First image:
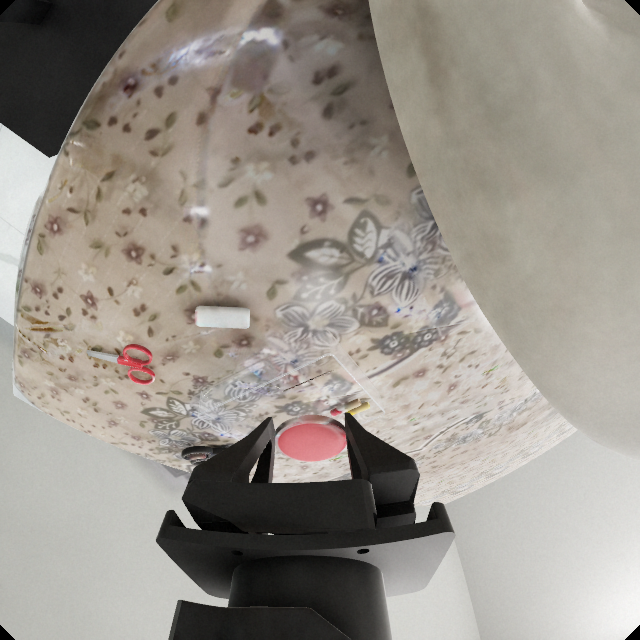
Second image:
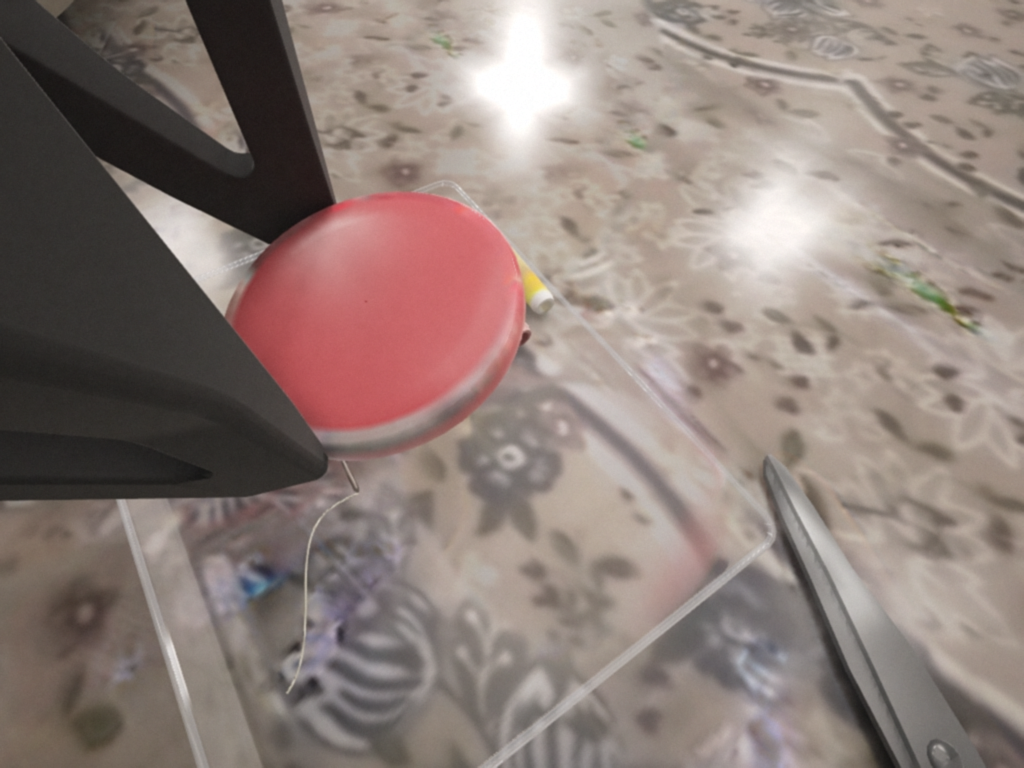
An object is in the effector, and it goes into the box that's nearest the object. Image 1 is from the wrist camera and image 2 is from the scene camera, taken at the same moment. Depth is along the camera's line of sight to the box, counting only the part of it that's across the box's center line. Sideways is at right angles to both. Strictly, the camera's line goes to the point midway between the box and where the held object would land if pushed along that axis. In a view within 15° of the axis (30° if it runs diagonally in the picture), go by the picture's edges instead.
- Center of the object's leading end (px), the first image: [310, 436]
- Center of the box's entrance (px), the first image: [294, 417]
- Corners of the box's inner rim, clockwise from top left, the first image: [196, 416], [330, 353], [385, 413], [272, 456]
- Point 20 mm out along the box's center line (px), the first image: [296, 444]
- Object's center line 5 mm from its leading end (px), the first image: [311, 442]
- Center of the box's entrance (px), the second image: [389, 420]
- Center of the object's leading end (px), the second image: [378, 321]
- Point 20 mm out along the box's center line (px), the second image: [366, 352]
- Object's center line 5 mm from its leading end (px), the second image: [367, 303]
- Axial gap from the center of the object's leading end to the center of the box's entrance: 15.4 mm
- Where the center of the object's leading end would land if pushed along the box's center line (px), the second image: [393, 375]
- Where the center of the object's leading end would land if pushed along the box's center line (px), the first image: [308, 416]
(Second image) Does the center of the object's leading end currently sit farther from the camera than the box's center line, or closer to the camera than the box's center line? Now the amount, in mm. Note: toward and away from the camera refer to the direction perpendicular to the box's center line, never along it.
Farther, 9.0 mm
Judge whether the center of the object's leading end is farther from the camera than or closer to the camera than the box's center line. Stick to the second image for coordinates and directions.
Farther
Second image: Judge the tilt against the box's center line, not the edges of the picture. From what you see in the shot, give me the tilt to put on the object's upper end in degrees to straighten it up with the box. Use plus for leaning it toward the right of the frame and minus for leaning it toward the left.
10.1°
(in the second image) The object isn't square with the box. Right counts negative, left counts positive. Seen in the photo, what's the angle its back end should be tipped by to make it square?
-10.1°
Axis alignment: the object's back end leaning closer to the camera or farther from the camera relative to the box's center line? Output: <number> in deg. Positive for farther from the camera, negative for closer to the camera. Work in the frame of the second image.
-1.5
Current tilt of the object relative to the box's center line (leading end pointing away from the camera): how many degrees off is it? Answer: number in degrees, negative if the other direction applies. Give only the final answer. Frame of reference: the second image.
1.5
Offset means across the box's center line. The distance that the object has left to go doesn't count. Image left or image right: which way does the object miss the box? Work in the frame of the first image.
Image right
